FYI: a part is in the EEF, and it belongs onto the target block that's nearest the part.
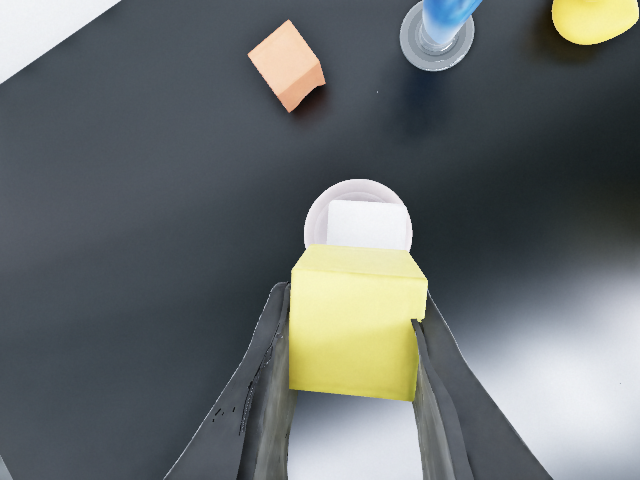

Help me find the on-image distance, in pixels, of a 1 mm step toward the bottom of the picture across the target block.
2.3
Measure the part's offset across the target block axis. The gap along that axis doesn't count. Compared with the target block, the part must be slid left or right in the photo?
Right
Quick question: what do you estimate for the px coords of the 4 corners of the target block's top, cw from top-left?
x=330, y=200, x=407, y=205, x=401, y=280, x=325, y=273
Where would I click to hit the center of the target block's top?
x=365, y=240
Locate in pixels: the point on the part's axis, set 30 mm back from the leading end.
x=354, y=331
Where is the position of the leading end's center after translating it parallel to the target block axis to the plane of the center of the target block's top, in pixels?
x=356, y=280
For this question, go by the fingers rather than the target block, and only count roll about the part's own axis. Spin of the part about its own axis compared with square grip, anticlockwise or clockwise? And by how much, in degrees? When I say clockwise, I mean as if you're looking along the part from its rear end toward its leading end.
clockwise, 7°
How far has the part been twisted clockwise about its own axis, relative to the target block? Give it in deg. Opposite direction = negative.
0
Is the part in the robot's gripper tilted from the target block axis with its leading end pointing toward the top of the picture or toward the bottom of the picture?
up
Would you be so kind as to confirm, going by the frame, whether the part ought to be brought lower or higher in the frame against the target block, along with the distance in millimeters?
Higher, 17.6 mm
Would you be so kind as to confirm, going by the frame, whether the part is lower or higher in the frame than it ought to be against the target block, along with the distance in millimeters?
Lower, 17.6 mm
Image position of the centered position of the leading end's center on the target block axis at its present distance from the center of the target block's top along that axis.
x=366, y=244
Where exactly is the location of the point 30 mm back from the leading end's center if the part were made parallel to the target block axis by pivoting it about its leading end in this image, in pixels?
x=352, y=318
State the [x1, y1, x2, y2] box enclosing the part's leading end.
[306, 243, 407, 342]
